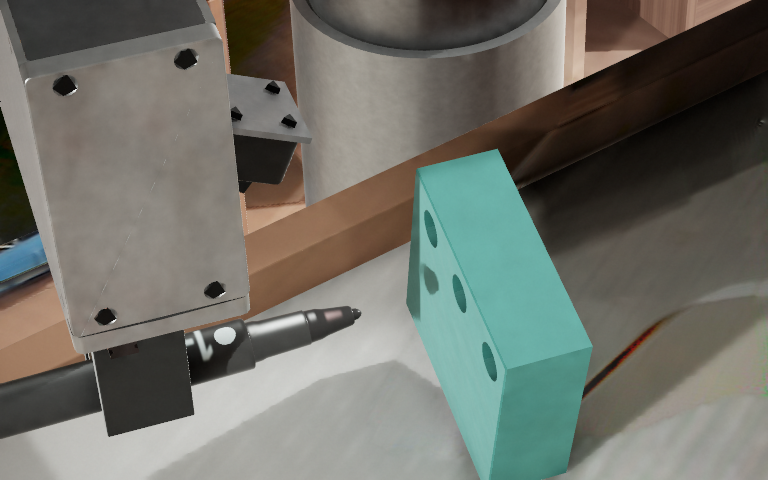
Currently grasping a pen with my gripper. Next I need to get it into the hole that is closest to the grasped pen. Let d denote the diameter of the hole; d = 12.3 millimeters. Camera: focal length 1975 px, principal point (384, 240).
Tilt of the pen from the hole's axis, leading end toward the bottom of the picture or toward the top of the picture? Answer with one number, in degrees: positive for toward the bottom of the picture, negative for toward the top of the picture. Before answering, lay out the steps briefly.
Leading end at (361, 312)
50 mm back along its center line: (202, 356)
If it were straight, that would be at (202, 353)
The difference has a component of 2.5 px toward the bottom of the picture
At about 3.36 px/mm, that's 2.5 / 3.36 = 0.7 mm
Its rear end leans asin(0.7 / 50) = 1° that way, so its leading end points toward the top of the picture
Answer: -1
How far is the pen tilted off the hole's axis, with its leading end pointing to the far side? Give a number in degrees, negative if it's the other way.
-2
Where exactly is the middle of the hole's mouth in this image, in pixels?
(459, 293)
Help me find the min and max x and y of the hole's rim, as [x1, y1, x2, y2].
[452, 274, 466, 313]
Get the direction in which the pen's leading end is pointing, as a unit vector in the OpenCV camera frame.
[0.95, -0.25, 0.19]
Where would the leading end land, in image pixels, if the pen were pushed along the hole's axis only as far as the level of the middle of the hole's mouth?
(456, 287)
